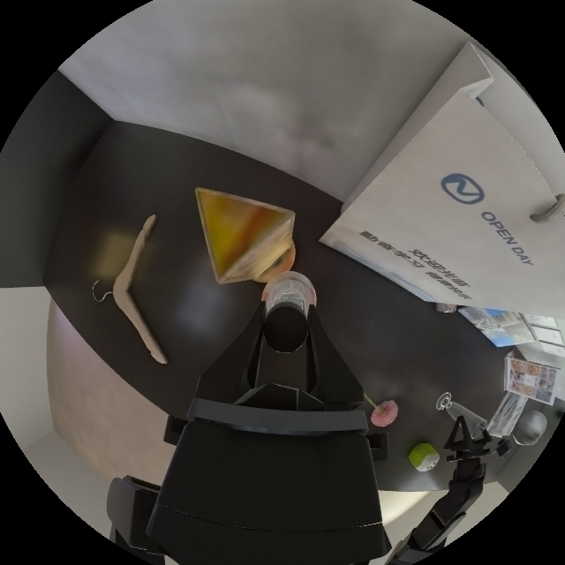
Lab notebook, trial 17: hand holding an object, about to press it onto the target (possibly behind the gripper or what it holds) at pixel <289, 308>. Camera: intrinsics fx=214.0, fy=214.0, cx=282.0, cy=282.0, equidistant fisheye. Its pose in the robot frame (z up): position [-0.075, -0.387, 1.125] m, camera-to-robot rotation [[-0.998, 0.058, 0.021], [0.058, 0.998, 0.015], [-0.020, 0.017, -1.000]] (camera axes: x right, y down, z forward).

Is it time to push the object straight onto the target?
Not yet. Tilt the object's tail end 5 degrees up in the image, pivoting on its leading end. Move the object 2.9 mm right and 6.8 mm up in the image. Then push it straight on.
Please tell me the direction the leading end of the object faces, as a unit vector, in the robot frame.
[-0.01, -0.09, -1.00]
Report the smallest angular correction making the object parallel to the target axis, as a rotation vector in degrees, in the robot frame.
[5, -1, 0]
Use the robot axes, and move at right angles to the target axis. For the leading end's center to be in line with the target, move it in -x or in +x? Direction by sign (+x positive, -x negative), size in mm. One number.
-3.3
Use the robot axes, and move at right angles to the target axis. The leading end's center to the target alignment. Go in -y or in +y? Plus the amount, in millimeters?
-y, 6.7 mm
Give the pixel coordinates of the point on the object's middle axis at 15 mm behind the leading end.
(285, 330)
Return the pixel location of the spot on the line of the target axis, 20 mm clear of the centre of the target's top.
(289, 312)
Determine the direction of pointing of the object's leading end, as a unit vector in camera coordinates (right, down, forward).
[0.03, -0.11, 0.99]
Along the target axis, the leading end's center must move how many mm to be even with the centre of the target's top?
Unclear from nearly end-on: roughly 16 to 35 mm. A look from the side would help.
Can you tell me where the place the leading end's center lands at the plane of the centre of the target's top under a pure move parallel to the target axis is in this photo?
(286, 316)
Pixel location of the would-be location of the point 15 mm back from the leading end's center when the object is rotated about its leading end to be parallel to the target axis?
(285, 328)
